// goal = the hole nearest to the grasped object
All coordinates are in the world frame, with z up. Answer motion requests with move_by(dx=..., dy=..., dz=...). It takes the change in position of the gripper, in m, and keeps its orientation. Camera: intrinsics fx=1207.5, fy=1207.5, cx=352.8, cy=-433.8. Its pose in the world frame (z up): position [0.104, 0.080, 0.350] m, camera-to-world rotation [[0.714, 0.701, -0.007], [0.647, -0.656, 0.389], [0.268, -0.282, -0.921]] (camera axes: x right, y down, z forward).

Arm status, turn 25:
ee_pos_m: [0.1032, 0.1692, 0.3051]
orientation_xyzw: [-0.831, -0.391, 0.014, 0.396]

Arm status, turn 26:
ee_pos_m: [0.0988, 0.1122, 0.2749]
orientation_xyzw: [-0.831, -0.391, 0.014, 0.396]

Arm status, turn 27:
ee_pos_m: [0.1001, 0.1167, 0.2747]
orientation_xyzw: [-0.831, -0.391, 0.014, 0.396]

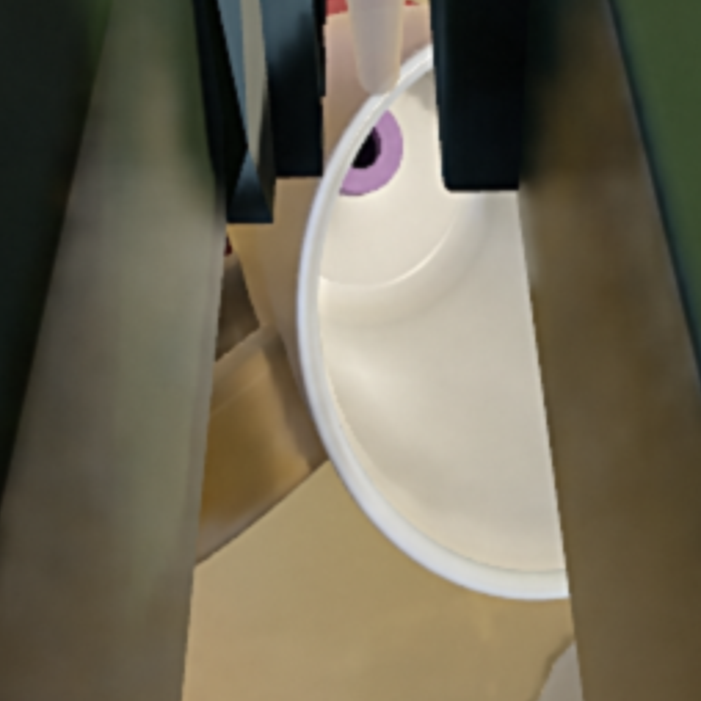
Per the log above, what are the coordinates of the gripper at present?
[0.1001, 0.1167, 0.2747]
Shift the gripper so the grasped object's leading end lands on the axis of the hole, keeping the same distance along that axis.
move_by(dx=0.0050, dy=-0.0051, dz=0.0016)
